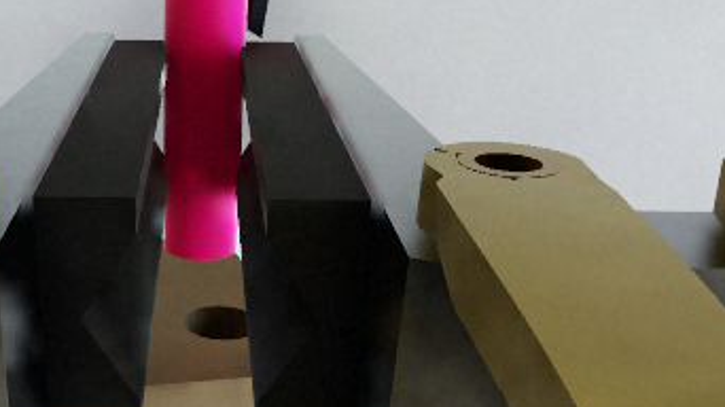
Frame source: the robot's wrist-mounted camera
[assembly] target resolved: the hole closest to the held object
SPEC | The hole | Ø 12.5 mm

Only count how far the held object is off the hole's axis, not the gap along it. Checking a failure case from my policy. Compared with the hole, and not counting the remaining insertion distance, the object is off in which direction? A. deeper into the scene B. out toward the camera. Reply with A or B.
B
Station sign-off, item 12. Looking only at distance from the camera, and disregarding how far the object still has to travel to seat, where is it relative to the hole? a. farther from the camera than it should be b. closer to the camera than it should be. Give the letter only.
b
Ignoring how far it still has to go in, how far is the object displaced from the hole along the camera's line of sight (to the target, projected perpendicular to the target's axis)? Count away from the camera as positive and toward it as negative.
-6.3 mm
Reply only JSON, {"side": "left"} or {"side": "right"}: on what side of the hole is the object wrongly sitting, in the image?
{"side": "left"}
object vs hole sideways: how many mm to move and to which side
3.8 mm, right
